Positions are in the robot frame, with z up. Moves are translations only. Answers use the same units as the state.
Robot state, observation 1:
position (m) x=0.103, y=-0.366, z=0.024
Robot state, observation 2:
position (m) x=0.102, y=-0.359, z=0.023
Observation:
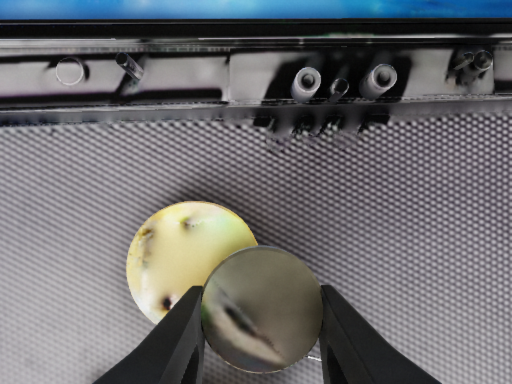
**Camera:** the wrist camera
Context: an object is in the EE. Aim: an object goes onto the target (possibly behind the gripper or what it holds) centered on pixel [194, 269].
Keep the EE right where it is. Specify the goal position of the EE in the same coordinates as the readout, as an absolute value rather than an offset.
x=0.102, y=-0.359, z=0.023

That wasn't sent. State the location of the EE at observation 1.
x=0.103, y=-0.366, z=0.024
